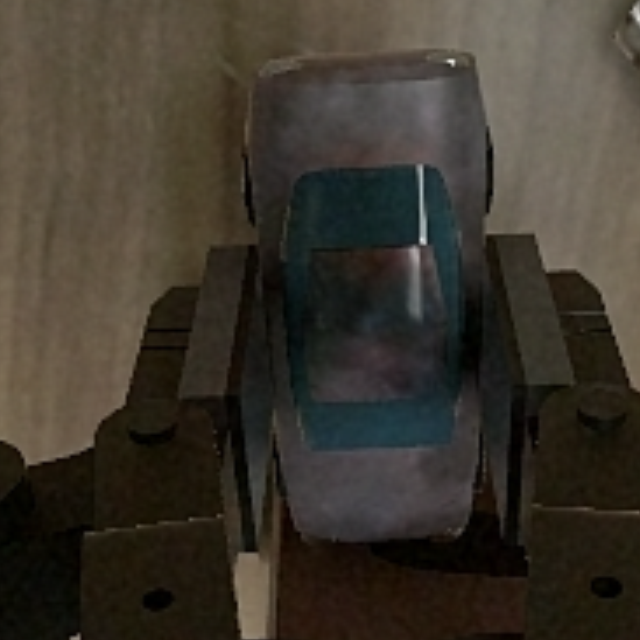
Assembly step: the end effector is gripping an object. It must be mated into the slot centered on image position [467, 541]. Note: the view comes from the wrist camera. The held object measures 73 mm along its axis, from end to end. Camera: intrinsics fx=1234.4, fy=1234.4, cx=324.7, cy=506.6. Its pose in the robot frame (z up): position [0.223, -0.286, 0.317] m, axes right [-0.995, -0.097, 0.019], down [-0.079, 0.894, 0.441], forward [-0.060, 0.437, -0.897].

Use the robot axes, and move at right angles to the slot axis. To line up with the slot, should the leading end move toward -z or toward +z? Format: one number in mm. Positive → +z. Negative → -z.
-2.2

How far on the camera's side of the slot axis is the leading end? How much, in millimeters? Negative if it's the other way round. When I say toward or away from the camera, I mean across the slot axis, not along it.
4.8

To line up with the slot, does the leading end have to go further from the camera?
yes

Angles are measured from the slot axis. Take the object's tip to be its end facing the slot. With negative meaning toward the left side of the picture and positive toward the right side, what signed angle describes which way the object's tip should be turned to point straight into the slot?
-9°

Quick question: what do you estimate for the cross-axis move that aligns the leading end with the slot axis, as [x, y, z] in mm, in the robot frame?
[-13.4, -0.6, -2.2]

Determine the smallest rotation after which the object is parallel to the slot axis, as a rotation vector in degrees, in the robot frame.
[-2, -2, -9]

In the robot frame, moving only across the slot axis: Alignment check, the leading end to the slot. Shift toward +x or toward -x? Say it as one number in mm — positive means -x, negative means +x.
13.4
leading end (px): (382, 536)
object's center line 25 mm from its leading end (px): (376, 399)
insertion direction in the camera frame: [-0.10, 0.74, 0.66]
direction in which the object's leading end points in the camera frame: [0.06, 0.76, 0.64]
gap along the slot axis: 1.7 mm
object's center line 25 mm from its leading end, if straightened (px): (405, 403)
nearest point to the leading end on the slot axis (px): (469, 533)
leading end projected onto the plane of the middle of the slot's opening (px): (380, 544)
